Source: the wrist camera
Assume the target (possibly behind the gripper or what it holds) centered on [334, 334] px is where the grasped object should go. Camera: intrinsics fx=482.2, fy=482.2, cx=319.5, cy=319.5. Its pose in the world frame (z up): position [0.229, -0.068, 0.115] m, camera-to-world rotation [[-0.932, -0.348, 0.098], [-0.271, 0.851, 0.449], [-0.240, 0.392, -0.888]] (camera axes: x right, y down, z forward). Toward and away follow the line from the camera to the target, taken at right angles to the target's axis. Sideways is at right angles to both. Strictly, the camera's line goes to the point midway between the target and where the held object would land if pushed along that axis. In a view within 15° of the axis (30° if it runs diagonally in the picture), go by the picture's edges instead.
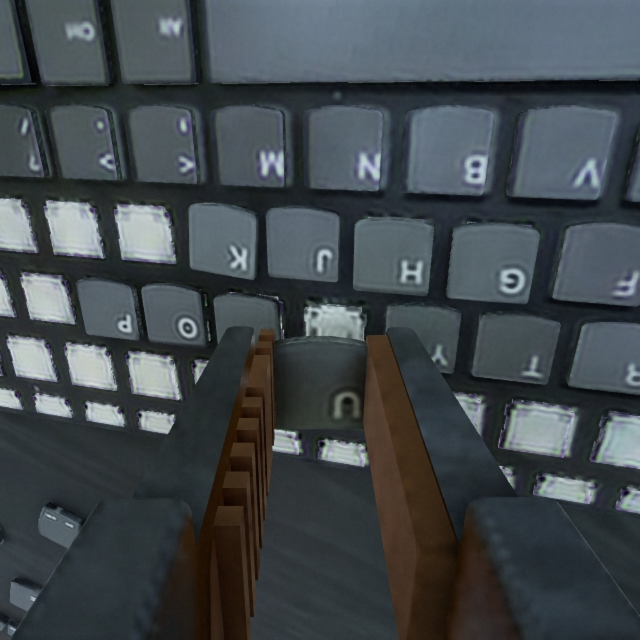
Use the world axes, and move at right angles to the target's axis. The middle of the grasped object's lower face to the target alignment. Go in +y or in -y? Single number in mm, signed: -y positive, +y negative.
-9
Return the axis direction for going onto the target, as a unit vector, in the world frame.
[0.00, 0.00, -1.00]
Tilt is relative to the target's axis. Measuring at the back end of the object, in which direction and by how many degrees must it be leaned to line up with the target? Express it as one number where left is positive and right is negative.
+14°
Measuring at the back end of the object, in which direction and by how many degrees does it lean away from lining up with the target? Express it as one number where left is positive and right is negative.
-14°
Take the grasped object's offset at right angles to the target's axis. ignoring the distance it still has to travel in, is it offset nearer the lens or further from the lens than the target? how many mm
nearer the lens, 9 mm
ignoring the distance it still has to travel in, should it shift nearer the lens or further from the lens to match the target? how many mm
further from the lens, 9 mm
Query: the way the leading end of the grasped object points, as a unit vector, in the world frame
[0.25, 0.06, -0.97]
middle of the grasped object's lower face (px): (319, 380)
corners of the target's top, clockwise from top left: (303, 303), (366, 309), (364, 364), (304, 357)
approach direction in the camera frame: [0.24, -0.39, 0.89]
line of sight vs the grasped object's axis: 32°
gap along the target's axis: 33 mm
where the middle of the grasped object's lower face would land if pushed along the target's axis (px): (357, 302)
